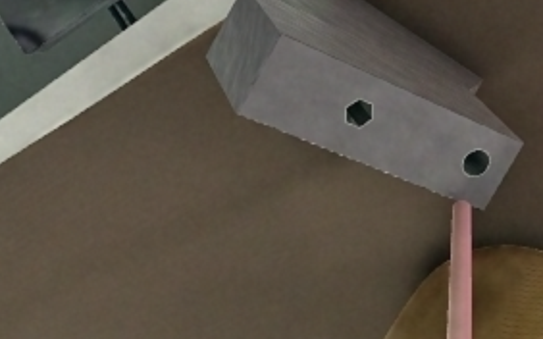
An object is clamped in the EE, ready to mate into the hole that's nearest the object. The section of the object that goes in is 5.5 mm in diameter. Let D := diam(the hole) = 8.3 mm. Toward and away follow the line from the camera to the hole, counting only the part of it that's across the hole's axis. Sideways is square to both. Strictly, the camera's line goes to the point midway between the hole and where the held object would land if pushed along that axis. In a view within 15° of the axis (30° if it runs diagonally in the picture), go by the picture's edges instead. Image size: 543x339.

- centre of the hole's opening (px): [476, 163]
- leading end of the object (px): [461, 205]
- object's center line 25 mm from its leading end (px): [460, 251]
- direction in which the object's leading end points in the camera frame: [-0.06, -0.46, 0.89]
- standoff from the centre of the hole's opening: 4 mm
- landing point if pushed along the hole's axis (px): [457, 200]
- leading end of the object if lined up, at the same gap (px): [480, 168]
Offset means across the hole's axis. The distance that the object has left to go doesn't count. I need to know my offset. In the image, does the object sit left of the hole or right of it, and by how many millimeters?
Left of it, 11 mm
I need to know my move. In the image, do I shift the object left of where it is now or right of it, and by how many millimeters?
Right of it, 11 mm
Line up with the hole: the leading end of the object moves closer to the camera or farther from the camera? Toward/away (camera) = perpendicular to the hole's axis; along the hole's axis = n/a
closer
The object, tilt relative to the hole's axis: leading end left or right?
right
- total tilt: 22°
